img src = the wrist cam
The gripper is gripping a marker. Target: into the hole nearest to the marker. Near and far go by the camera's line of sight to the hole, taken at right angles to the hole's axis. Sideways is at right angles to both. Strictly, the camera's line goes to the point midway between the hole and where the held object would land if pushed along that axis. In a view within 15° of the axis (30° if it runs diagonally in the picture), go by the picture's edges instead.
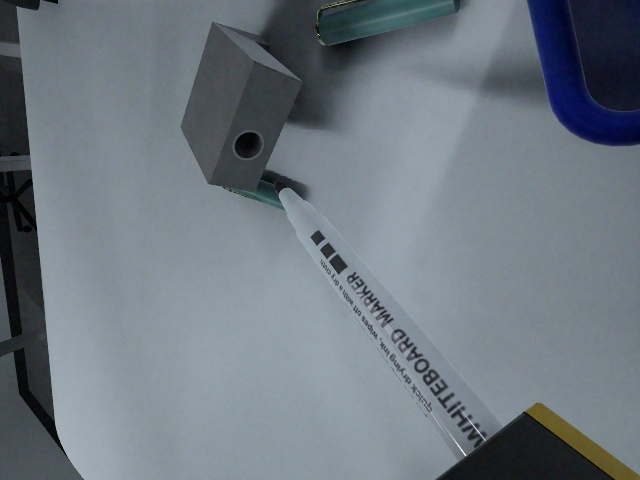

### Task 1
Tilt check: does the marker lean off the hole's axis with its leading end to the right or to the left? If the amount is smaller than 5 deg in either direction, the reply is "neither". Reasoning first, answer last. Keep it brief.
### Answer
Leading end at [276, 181]
50 mm back along its center line: [342, 266]
If it were straight, that would be at [338, 268]
The difference has a component of 4.7 px to the right
At about 3.3 px/mm, that's 4.7 / 3.3 = 1.4 mm
Its rear end leans asin(1.4 / 50) = 2° that way, so its leading end points to the left
So: neither
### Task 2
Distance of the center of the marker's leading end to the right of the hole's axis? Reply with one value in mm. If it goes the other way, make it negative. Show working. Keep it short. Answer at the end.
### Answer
Leading end at [276, 181], hole at [248, 145]
Gap along the axis ≈ 28.6 mm
Pushed straight in, it lands at [251, 147]
Its miss has a component of 1.2 px to the right
Scale that way ≈ 2.3 px/mm
Offset = 1.2 / 2.3 = 0.5 mm
So: 0.5
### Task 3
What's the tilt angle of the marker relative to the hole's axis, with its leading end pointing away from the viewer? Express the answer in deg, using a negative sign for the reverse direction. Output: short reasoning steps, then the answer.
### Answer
If it were straight, the marker would be seen about 39° from end-on
It's seen about 40° from end-on
Its rear end leans 40 - 39 = 1° away from the viewer, so its leading end points toward the viewer
So: -1
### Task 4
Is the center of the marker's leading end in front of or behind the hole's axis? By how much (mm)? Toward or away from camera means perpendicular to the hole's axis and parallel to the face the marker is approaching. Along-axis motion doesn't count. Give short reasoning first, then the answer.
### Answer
Leading end at [276, 181], hole at [248, 145]
Gap along the axis ≈ 28.6 mm
Pushed straight in, it lands at [251, 147]
Its miss has a component of 3.4 px away from the viewer
Scale that way ≈ 2.02 px/mm
Offset = 3.4 / 2.02 = 1.7 mm
So: 1.7 mm behind
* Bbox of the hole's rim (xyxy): [234, 132, 261, 158]
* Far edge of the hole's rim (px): [255, 155]
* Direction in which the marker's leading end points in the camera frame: [-0.48, -0.61, 0.63]
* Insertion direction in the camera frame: [-0.45, -0.62, 0.64]
